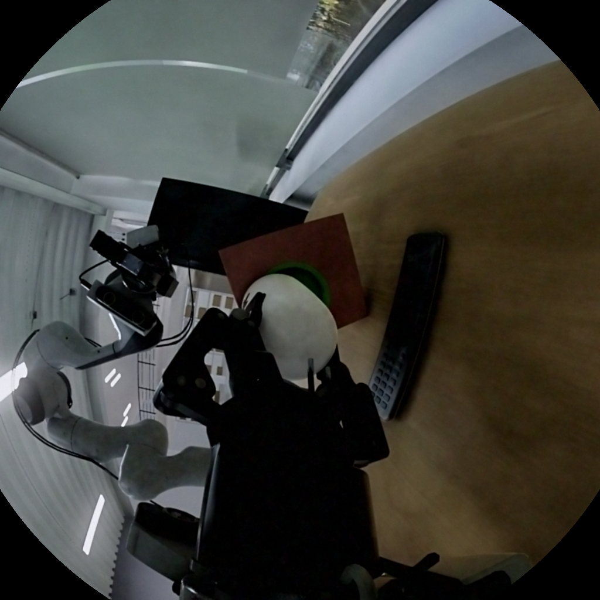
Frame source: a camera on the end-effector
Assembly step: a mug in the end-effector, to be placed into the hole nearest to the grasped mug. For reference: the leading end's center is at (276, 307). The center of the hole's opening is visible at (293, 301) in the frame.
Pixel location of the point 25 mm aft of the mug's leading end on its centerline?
(280, 315)
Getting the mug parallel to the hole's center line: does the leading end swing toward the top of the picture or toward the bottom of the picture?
down
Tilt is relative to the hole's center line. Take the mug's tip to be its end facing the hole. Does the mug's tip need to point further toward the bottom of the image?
Yes
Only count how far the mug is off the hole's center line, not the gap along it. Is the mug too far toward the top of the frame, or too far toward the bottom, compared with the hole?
Too far toward the bottom
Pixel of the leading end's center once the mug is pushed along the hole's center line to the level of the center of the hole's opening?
(275, 306)
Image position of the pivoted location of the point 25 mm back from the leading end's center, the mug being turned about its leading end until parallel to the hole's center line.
(281, 314)
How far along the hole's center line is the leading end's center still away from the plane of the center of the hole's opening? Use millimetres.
Can't tell exactly at this size: probably 0 to 27 mm. A closer look would settle it.
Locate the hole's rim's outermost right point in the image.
(325, 299)
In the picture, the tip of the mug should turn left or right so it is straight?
left
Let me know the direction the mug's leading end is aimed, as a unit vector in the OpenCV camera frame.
[-0.23, -0.25, 0.94]
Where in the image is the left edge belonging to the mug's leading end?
(242, 309)
